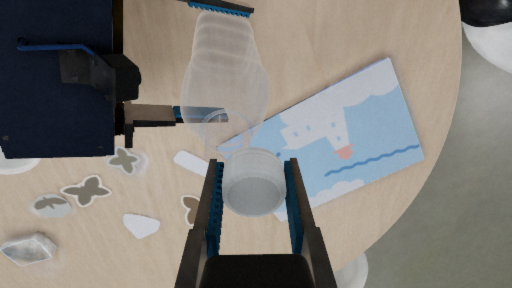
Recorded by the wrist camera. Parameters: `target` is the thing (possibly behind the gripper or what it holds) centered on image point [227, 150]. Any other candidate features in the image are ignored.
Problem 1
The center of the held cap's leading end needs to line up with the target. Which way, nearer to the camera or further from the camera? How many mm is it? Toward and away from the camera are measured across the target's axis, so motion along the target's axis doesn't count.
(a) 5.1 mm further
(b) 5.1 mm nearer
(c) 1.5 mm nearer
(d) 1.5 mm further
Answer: b
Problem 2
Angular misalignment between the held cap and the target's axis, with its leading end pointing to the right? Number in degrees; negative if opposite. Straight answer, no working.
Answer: 5.2
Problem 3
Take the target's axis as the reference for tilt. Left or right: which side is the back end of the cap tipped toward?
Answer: Left
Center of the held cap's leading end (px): (253, 168)
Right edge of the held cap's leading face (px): (282, 167)
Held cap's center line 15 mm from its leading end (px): (253, 187)
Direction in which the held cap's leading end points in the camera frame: [-0.01, -0.56, 0.83]
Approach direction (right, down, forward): [-0.11, -0.58, 0.81]
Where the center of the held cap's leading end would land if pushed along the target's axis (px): (251, 155)
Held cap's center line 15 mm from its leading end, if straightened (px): (256, 188)
